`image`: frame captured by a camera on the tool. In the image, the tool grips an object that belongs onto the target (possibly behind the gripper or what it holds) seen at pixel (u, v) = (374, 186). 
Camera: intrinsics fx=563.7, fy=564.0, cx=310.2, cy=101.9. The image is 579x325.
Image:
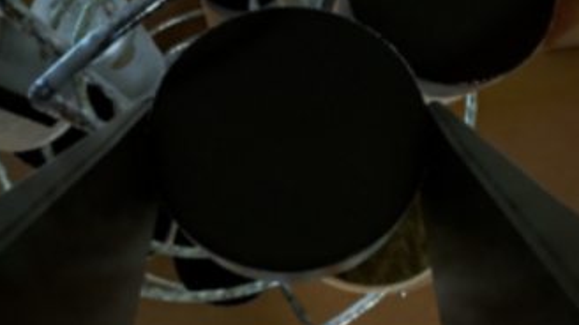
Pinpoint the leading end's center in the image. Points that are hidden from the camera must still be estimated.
[290, 150]
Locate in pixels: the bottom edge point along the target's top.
[376, 286]
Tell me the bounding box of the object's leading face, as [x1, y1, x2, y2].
[163, 40, 417, 283]
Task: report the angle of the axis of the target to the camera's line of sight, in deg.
11.5
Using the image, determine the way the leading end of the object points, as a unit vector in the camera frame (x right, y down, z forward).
[0.00, 0.41, 0.91]
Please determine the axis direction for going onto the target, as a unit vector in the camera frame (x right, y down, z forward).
[-0.08, 0.19, 0.98]
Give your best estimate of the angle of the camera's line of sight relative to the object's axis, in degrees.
19.4
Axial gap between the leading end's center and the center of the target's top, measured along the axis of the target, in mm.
Hard to tell when looking along the axis: about 8 to 21 mm. A side view would settle it.
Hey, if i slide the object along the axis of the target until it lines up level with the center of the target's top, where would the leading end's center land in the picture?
[286, 159]
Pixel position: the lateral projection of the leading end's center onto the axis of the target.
[392, 182]
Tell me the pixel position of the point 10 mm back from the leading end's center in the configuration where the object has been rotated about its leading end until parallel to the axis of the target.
[293, 144]
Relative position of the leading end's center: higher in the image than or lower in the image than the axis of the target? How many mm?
5.5 mm higher
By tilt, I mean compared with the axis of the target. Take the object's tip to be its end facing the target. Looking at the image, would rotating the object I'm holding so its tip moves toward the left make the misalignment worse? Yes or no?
No
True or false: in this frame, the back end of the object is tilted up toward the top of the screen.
True
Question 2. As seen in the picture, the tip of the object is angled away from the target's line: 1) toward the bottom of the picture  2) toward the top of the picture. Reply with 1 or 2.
1
